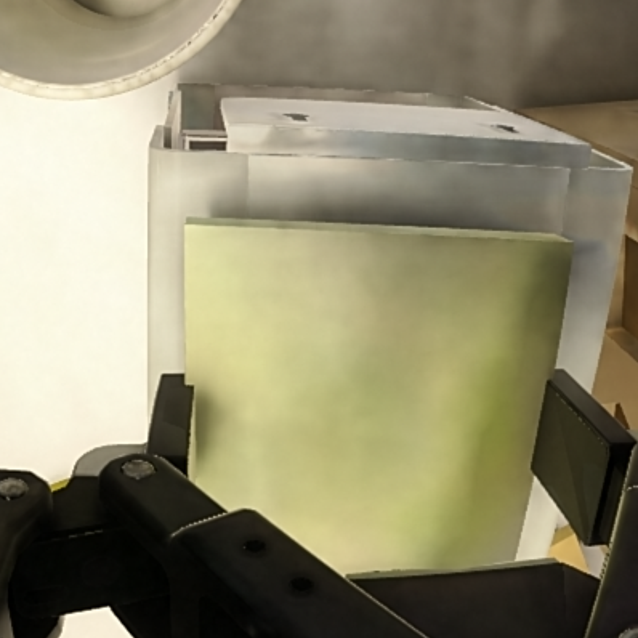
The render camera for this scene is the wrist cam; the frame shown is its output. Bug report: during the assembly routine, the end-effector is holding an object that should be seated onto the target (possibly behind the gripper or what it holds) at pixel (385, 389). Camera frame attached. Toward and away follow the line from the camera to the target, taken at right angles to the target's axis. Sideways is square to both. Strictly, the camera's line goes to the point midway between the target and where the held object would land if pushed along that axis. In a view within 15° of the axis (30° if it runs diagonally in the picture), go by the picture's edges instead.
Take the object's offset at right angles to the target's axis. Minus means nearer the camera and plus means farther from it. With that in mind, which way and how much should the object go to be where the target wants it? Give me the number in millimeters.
+8 mm
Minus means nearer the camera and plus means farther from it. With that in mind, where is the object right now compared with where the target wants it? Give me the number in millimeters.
-8 mm
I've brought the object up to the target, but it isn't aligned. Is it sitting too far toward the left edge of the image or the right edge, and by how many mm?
The left edge, 5 mm
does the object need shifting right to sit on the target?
yes
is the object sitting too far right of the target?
no
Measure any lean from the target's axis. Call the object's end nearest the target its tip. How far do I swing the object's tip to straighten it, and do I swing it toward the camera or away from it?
2°, toward the camera
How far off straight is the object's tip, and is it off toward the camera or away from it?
2°, away from the camera
